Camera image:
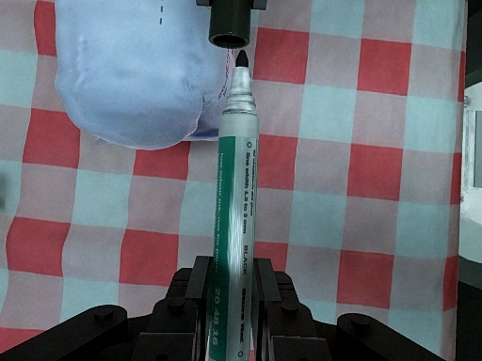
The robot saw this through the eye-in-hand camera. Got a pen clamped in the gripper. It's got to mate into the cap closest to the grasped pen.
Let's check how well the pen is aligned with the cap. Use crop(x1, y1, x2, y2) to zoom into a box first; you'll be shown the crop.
crop(190, 10, 290, 110)
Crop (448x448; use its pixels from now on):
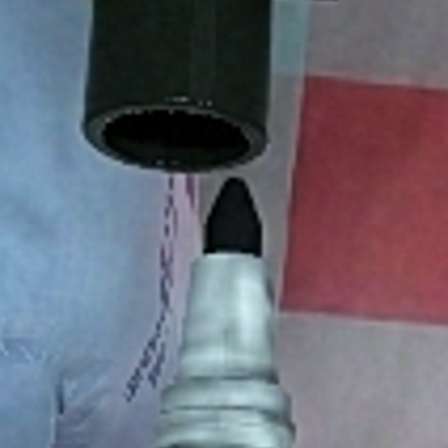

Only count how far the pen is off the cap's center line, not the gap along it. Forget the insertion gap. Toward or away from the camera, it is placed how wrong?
Too far away from the camera

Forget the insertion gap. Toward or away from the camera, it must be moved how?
Toward the camera

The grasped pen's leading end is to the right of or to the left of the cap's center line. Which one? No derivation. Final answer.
Right

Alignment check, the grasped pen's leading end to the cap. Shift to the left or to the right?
Left

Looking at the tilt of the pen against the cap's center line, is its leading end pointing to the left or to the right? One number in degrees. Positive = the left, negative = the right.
1

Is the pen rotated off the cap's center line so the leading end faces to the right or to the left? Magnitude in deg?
1° left

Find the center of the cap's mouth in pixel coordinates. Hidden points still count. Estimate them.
[175, 140]

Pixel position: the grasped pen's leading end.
[235, 180]

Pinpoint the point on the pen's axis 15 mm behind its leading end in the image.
[228, 348]

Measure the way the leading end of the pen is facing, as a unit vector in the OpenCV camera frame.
[0.04, -1.00, 0.04]

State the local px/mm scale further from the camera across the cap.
4.3

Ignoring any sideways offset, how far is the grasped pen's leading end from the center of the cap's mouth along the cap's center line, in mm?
2.5 mm

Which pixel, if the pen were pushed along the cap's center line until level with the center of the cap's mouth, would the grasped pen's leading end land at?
[237, 152]

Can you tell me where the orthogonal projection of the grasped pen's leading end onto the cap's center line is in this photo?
[174, 168]

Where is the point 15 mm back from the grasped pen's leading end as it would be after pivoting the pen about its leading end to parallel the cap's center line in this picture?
[226, 349]
